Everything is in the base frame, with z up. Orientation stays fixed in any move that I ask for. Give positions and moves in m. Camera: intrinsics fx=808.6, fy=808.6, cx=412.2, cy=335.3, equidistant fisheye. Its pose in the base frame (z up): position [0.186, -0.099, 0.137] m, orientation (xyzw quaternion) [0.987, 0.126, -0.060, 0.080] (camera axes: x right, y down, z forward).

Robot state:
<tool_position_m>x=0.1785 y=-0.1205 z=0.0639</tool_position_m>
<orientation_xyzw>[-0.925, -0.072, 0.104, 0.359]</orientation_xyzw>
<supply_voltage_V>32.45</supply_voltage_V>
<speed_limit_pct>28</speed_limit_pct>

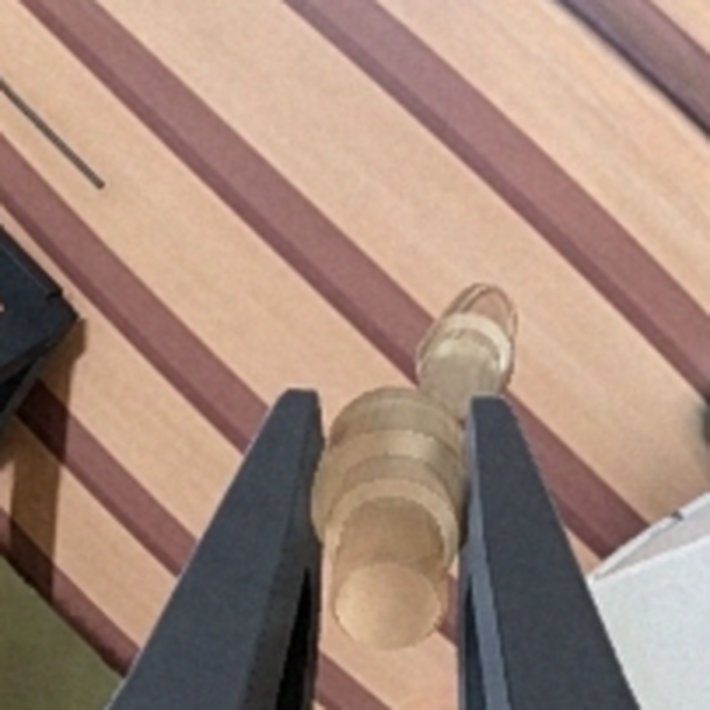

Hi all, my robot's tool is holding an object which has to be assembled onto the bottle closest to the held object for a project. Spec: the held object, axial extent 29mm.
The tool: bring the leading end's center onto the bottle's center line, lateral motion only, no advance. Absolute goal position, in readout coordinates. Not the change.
x=0.1818 y=-0.1170 z=0.0639
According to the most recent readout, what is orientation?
[-0.925, -0.072, 0.104, 0.359]
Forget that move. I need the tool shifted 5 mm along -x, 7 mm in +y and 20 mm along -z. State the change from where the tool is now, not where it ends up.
x=-0.0050 y=0.0070 z=-0.0200
